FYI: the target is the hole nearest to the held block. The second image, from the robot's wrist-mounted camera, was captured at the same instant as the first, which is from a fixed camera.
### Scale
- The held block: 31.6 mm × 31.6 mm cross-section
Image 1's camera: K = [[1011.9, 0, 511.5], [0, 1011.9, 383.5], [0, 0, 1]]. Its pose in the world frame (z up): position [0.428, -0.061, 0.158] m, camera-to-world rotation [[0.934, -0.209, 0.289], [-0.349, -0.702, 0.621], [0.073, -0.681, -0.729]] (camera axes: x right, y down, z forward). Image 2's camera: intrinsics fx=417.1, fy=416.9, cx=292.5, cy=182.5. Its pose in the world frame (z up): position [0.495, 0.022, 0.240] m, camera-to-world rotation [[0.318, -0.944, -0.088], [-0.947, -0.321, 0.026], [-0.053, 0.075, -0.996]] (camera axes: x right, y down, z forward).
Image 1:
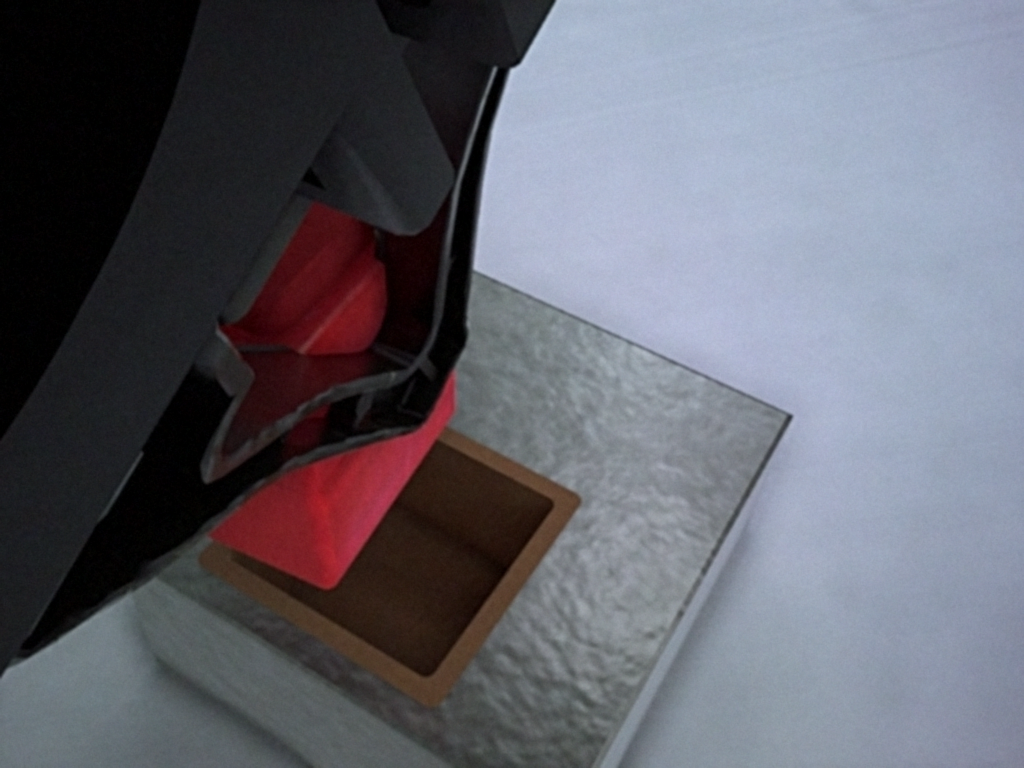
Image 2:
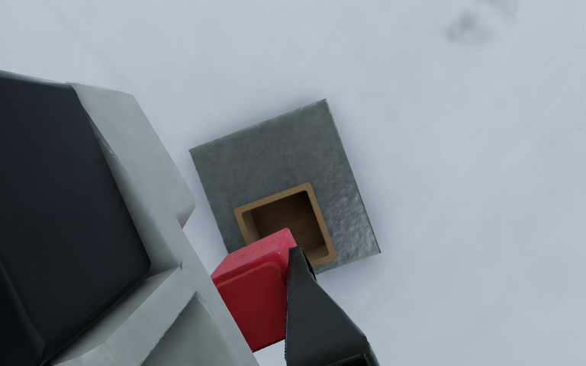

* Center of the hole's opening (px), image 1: (397, 528)
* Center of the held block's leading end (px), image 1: (291, 447)
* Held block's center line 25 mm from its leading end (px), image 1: (261, 302)
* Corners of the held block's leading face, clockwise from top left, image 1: (260, 331), (459, 406), (331, 592), (109, 492)
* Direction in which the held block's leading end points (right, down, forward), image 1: [-0.03, 0.68, 0.73]
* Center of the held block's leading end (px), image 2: (271, 272)
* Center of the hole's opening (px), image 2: (285, 233)
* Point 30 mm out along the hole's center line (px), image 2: (280, 247)
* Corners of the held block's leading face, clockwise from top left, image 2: (225, 255), (287, 226), (318, 289), (256, 316)
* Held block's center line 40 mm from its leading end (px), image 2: (257, 309)
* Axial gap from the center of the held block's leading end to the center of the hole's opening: 23.6 mm
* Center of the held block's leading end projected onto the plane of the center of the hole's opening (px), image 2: (276, 259)
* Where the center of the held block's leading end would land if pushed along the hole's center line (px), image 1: (305, 551)

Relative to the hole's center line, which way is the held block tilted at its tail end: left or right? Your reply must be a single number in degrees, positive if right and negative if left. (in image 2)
-1.4

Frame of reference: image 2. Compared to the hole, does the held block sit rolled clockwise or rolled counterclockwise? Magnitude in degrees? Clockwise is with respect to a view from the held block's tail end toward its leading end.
Counterclockwise, 5.7°

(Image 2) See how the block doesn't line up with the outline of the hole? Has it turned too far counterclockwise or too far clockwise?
counterclockwise

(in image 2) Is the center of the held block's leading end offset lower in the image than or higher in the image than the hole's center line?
Lower

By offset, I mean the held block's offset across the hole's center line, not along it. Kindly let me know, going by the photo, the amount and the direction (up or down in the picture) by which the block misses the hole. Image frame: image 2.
Down, 12.9 mm

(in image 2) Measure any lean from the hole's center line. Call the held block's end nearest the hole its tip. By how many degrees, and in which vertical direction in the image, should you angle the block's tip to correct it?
2.2° down

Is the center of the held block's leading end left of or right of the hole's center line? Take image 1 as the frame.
Left

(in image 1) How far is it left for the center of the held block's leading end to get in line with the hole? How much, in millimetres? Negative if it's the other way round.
-13.4
